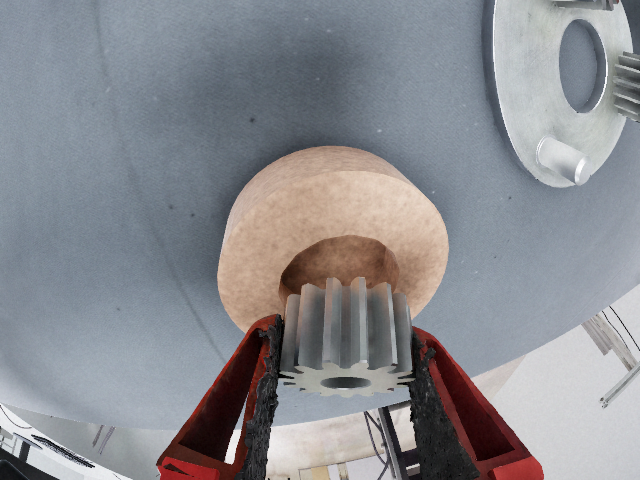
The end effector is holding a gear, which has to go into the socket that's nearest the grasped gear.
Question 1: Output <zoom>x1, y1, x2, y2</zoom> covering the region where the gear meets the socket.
<zoom>210, 170, 430, 390</zoom>
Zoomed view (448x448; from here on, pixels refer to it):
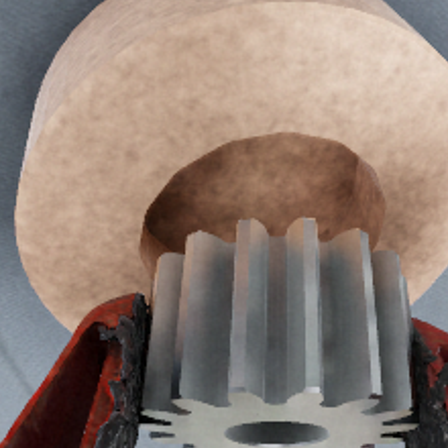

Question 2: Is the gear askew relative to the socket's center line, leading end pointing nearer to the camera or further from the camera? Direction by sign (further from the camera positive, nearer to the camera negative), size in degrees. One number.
-10.1

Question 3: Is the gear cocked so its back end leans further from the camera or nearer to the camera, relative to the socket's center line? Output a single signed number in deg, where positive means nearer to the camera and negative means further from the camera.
-10.1

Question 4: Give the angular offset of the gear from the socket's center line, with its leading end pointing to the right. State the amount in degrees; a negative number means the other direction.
15.2

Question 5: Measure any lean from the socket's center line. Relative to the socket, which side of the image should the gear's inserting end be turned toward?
Left

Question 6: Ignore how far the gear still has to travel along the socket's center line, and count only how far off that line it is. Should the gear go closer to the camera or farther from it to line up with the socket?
Closer

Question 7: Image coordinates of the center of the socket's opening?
(266, 239)

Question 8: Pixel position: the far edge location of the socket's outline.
(289, 313)

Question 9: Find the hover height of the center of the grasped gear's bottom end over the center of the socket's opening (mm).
9.6 mm

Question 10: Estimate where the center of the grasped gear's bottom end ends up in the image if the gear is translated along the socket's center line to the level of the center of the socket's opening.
(266, 249)

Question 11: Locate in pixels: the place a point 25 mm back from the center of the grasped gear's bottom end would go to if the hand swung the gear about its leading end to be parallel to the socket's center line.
(318, 414)

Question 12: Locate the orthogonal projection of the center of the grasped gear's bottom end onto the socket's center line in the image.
(279, 278)
